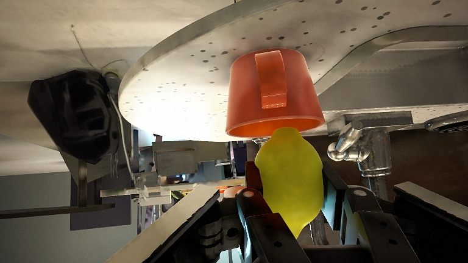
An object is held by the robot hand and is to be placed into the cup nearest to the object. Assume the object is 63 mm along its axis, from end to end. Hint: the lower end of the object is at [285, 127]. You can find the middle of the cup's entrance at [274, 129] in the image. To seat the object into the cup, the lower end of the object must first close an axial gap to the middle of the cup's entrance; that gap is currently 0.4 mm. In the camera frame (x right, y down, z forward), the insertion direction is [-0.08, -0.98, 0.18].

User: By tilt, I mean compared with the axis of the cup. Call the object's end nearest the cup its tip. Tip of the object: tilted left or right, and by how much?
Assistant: Right by 4°
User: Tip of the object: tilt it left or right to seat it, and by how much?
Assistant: Left by 4°
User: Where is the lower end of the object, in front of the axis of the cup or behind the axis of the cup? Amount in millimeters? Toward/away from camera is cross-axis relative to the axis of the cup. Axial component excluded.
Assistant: Unclear from this view: probably between 11.0 mm in front and 4.0 mm behind. I'd look again from closer, or from another side.
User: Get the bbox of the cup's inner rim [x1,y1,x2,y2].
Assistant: [229, 118, 320, 137]
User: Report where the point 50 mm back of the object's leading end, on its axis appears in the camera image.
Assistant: [289, 217]
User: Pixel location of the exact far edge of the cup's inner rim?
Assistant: [275, 136]
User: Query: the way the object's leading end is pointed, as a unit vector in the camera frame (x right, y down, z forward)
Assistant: [0.01, -0.97, 0.26]
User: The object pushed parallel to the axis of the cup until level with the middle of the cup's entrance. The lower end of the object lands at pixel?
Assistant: [285, 127]
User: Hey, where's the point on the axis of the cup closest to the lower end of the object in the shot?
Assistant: [274, 130]
